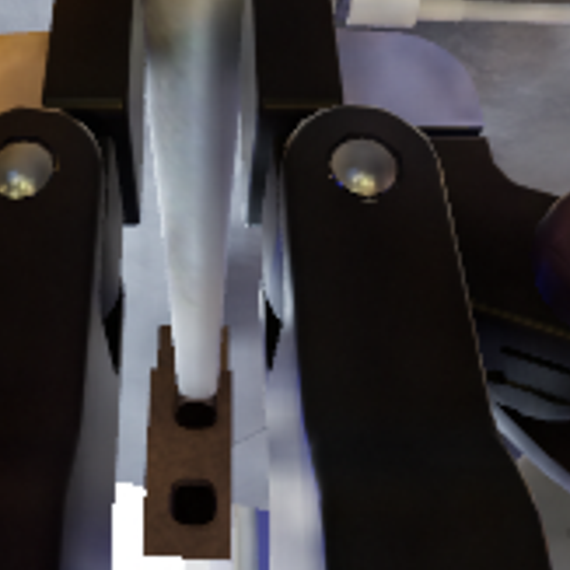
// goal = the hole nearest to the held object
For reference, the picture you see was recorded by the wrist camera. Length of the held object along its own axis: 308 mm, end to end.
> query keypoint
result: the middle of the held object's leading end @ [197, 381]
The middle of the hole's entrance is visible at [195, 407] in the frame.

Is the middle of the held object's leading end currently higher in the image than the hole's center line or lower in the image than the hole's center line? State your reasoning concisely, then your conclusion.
Leading end at [197, 381], hole at [195, 407]
Gap along the axis ≈ 10.2 mm
Pushed straight in, it lands at [198, 388]
Its miss has a component of 19.5 px toward the top of the picture
Scale that way ≈ 3.69 px/mm
Offset = 19.5 / 3.69 = 5.3 mm
Final answer: higher
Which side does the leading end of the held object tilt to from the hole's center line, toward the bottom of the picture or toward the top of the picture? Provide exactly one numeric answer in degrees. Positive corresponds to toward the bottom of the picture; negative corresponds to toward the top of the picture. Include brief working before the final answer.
Leading end at [197, 381]
50 mm back along its center line: [196, 320]
If it were straight, that would be at [196, 343]
The difference has a component of 23.6 px toward the top of the picture
At about 4.53 px/mm, that's 23.6 / 4.53 = 5.2 mm
Its tail end leans asin(5.2 / 50) = 6° that way, so its leading end points toward the bottom of the picture
Final answer: 6
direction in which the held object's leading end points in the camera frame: [0.02, 0.56, 0.83]
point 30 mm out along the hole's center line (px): [194, 390]
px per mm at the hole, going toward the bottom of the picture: 3.7
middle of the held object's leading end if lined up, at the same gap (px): [195, 402]
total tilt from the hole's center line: 6°
